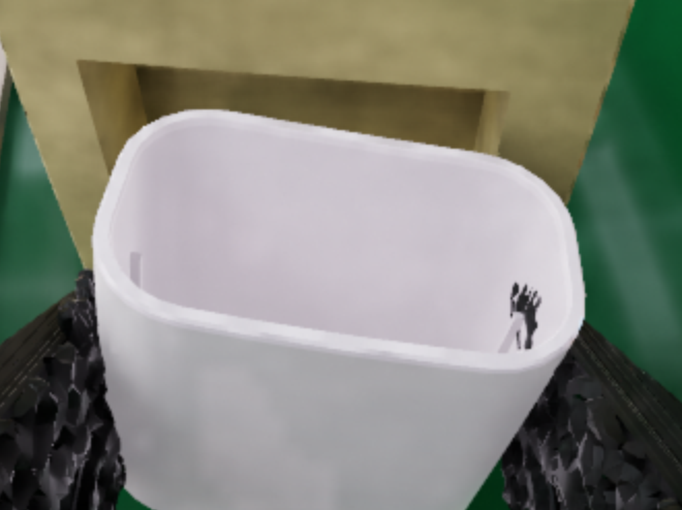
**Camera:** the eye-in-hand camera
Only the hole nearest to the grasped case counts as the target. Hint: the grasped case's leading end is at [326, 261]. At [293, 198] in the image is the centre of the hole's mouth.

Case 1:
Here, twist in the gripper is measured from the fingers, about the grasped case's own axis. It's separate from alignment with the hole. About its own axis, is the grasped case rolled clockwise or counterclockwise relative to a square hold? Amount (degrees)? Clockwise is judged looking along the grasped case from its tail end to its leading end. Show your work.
Across its leading end, its midline runs from [175, 235] to [474, 283]
Square in the fingers, that would run from [176, 247] to [477, 271]
So it's rolled about 7° clockwise
Answer: clockwise, 7°
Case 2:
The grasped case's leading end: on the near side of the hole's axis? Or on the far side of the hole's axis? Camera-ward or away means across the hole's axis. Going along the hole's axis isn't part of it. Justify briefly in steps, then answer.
Leading end at [326, 261], hole at [293, 198]
Gap along the axis ≈ 7.9 mm
Pushed straight in, it lands at [332, 207]
Its miss has a component of 3.5 px to the far side
Scale that way ≈ 4.65 px/mm
Offset = 3.5 / 4.65 = 0.8 mm
Answer: far side
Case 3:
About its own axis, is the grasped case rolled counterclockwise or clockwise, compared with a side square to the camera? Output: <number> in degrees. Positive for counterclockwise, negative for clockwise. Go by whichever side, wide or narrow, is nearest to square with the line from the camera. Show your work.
Across its leading end, its midline runs from [175, 235] to [474, 283]
Square to the camera, that would run from [175, 242] to [476, 275]
So it's rolled about 5° clockwise
Answer: -5
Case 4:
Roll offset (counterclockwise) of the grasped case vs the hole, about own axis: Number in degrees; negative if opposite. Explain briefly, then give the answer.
Across its leading end, its midline runs from [175, 235] to [474, 283]
Matched to the hole, that would run from [176, 248] to [478, 270]
So it's rolled about 8° clockwise
Answer: -8
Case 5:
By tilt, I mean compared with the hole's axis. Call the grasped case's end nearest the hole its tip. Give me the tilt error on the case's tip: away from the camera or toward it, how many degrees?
Away from the camera, 9°
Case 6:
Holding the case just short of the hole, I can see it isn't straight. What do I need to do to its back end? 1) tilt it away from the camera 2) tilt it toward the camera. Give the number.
1
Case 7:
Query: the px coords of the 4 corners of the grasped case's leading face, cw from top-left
[183, 100], [526, 158], [433, 376], [171, 335]
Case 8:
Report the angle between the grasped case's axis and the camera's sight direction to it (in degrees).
50°
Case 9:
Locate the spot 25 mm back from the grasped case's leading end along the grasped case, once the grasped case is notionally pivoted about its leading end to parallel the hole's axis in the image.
[303, 461]
